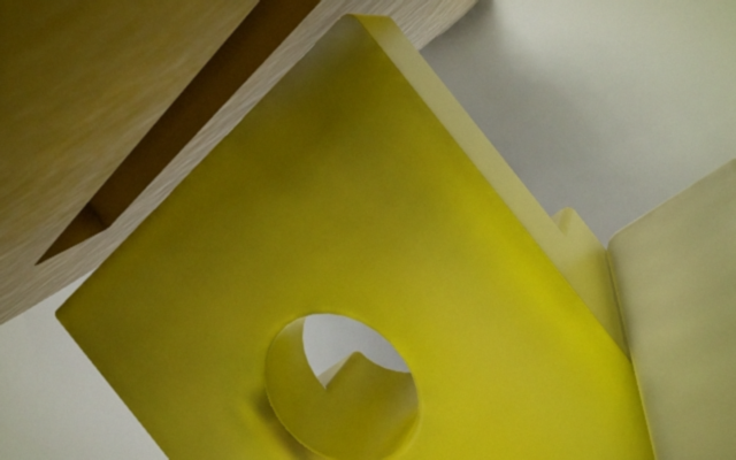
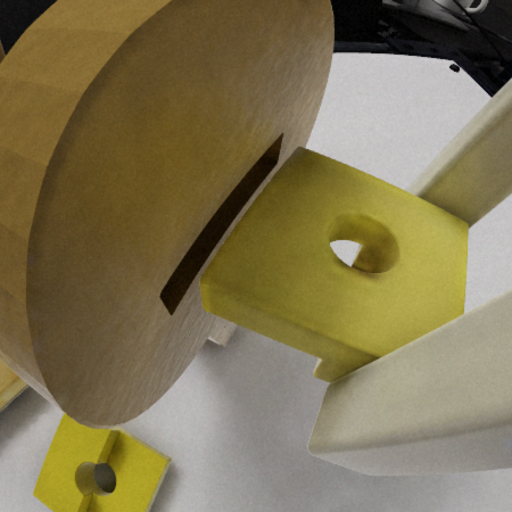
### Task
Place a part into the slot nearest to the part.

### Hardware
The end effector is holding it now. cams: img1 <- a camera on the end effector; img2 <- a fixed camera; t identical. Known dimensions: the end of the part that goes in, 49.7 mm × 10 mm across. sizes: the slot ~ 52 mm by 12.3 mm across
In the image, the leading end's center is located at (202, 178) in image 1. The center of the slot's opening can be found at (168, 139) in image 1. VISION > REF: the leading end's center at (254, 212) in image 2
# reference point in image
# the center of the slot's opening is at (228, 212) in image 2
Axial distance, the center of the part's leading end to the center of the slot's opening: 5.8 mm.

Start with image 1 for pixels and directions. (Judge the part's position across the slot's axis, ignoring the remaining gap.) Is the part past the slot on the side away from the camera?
No
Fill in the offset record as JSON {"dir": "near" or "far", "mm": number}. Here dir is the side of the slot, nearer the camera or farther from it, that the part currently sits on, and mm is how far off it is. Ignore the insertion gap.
{"dir": "near", "mm": 2.6}
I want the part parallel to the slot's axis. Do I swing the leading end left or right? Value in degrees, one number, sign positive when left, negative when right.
-1
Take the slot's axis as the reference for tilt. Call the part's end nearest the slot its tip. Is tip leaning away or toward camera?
away
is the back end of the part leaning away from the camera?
no
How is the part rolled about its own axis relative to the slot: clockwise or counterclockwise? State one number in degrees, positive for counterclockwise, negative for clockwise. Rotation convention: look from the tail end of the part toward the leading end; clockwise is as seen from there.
-9
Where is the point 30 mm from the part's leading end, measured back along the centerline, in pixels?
(381, 403)
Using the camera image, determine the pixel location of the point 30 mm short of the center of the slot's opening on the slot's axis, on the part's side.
(337, 357)
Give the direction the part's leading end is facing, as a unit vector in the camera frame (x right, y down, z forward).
[-0.62, -0.78, 0.00]
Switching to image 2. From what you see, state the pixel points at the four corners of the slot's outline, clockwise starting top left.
(283, 131), (277, 163), (171, 316), (158, 295)
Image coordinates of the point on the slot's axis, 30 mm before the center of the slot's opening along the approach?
(344, 268)
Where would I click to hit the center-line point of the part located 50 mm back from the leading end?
(451, 298)
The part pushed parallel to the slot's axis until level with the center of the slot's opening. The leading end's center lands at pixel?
(232, 202)
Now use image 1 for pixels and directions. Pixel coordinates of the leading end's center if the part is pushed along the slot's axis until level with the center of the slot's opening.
(167, 133)
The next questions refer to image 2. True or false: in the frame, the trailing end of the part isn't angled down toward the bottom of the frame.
True
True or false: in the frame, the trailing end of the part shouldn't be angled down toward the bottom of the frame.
False
